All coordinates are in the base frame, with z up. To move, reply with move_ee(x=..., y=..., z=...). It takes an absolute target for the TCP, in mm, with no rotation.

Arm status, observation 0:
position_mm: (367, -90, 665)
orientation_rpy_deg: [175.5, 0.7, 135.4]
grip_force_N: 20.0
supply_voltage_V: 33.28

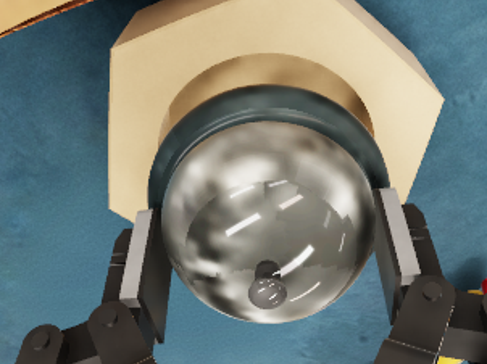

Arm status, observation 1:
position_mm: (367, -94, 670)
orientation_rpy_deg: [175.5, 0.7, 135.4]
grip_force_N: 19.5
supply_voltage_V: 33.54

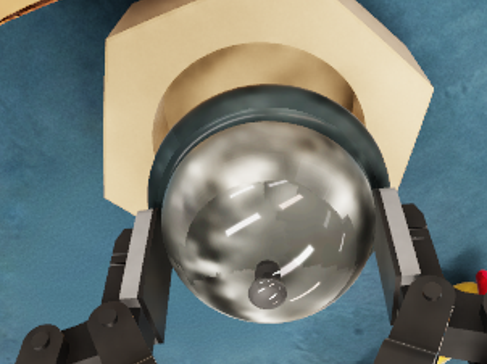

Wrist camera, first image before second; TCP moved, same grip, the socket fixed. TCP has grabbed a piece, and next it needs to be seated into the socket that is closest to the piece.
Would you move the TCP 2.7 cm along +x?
move_ee(x=394, y=-94, z=670)
